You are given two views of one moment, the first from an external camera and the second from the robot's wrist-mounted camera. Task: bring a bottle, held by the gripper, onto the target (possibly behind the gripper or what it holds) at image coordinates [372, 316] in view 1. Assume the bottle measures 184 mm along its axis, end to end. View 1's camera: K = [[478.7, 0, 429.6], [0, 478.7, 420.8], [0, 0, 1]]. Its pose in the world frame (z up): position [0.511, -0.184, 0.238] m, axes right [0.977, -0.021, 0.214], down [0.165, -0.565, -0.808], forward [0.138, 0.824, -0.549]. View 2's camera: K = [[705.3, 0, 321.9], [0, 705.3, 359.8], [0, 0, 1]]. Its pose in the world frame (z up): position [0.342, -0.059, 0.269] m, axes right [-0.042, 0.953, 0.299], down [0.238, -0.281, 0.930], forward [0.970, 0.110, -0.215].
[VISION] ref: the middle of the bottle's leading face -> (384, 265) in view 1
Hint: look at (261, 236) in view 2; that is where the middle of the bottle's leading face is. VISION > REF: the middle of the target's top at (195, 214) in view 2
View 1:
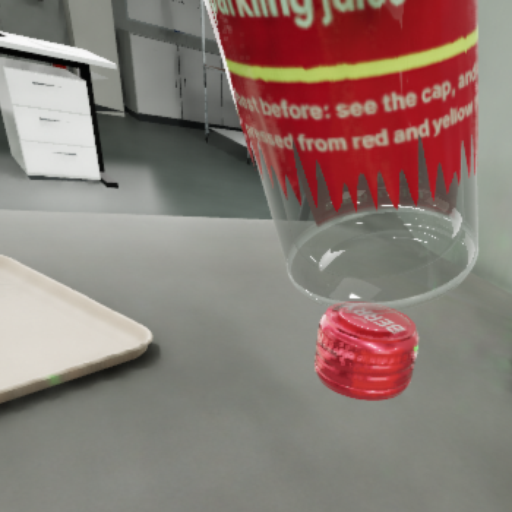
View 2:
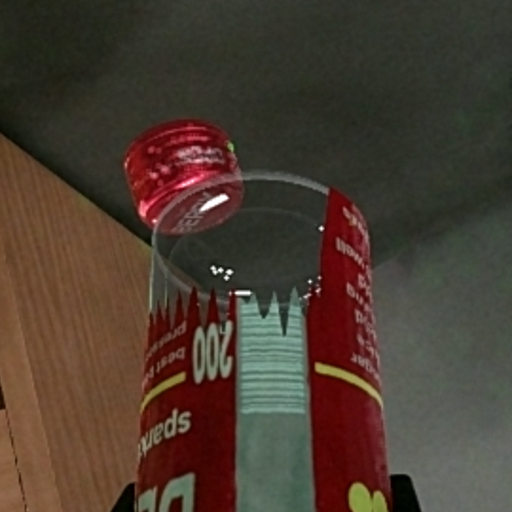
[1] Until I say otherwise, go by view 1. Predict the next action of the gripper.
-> Tilt the bottle's back end 16.1° right and 14.8° away from the camera, pivoting on its leading end. Move the bottle 1.2 mm left and 14.3 mm toward the camera. Then slide it straight on.
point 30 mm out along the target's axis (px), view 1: (390, 200)
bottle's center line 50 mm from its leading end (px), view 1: (352, 50)
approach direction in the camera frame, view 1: [-0.21, 0.81, 0.55]
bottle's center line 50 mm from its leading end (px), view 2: (263, 413)
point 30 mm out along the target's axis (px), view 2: (227, 321)
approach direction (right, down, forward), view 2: [-0.30, -0.93, 0.22]
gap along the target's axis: 10.1 mm
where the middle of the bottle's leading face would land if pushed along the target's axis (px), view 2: (250, 201)
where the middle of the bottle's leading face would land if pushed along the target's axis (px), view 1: (379, 298)
